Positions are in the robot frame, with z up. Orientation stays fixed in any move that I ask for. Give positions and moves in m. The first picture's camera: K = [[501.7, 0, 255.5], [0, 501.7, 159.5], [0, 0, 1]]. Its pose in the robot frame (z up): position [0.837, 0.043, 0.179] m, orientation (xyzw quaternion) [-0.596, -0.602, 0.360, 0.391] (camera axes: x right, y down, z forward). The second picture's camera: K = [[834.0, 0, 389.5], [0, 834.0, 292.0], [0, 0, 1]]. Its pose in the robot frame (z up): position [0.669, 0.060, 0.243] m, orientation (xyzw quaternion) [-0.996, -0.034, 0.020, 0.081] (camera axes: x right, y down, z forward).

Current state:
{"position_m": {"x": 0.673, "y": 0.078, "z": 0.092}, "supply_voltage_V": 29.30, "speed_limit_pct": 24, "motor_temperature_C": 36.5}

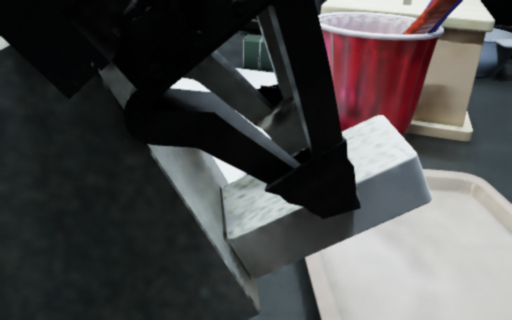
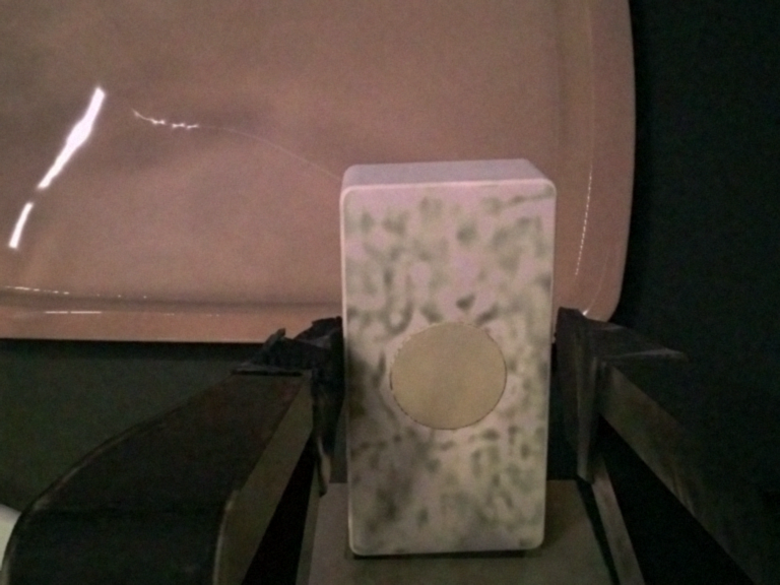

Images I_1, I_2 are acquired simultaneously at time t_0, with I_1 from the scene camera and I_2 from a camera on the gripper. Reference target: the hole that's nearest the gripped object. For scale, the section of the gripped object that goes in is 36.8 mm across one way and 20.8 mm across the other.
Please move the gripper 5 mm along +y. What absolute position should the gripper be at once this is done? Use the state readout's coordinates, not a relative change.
{"x": 0.673, "y": 0.083, "z": 0.092}
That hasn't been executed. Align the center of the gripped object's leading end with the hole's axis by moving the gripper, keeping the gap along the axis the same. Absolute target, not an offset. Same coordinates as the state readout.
{"x": 0.673, "y": 0.078, "z": 0.092}
